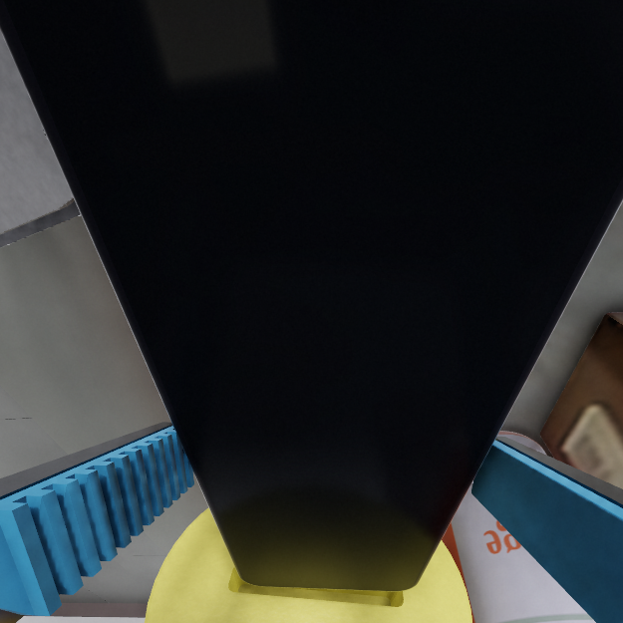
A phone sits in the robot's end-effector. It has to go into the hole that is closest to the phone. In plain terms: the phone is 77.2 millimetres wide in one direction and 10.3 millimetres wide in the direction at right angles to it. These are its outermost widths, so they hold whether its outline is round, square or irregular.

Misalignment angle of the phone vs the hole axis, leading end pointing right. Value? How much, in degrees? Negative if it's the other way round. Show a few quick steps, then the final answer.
Leading end at (328, 580)
50 mm back along its center line: (331, 516)
If it were straight, that would be at (342, 516)
The difference has a component of 11.4 px left
At about 2.95 px/mm, that's 11.4 / 2.95 = 3.9 mm
Its back end leans asin(3.9 / 50) = 4° that way, so its leading end points right
Answer: 4
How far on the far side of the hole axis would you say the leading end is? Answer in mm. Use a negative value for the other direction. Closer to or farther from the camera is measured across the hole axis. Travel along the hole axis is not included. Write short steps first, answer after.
Leading end at (328, 580), hole at (317, 585)
Gap along the axis ≈ 5.0 mm
Pushed straight in, it lands at (327, 584)
Its miss has a component of 2.3 px away from the camera
Scale that way ≈ 2.09 px/mm
Offset = 2.3 / 2.09 = 1.1 mm
Answer: 1.1
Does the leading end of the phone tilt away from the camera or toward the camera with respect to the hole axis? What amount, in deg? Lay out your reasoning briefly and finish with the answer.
If it were straight, the phone would be seen about 25° from end-on
It's seen about 24° from end-on
Its back end leans 25 - 24 = 1° toward the camera, so its leading end points away from the camera
Answer: 1 degree away
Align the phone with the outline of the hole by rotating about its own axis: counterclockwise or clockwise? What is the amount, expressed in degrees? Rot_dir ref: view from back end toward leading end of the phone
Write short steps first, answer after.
Across its leading end, its midline runs from (254, 577) to (402, 582)
Matched to the hole, that would run from (254, 575) to (402, 584)
So it's rolled about 1° counterclockwise
Answer: 1 degree clockwise
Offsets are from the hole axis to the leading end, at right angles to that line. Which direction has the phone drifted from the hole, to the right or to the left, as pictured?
It has drifted to the right.
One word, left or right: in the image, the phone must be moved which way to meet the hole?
left
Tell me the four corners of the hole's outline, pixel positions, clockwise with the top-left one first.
(234, 563), (401, 579), (404, 607), (226, 591)
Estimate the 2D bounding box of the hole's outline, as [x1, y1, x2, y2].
[226, 563, 404, 607]
